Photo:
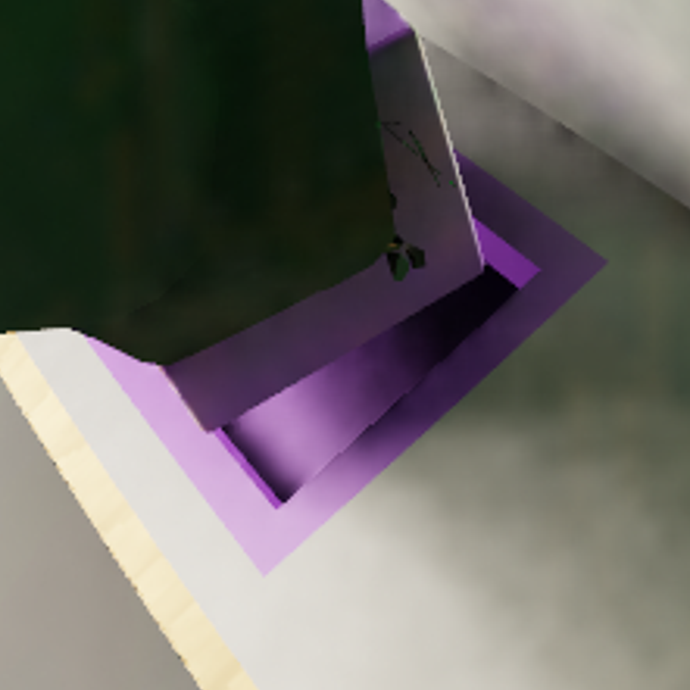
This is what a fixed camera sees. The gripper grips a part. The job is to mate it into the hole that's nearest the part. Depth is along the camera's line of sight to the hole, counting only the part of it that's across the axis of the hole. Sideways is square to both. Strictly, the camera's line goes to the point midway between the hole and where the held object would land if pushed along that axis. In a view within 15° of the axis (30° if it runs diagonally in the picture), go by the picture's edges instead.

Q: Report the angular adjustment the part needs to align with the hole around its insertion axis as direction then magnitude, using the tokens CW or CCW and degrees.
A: CCW 7
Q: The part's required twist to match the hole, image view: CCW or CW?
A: CCW
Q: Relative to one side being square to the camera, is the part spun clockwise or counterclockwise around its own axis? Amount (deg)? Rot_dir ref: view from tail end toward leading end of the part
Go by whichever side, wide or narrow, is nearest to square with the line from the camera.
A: 6 deg counterclockwise
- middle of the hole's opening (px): (313, 295)
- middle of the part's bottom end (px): (282, 257)
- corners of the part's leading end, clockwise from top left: (104, 243), (345, 105), (490, 274), (207, 441)
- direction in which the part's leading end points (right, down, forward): [0.29, 0.57, 0.77]
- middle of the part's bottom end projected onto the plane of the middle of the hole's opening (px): (314, 299)
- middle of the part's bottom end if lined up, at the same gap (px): (281, 253)
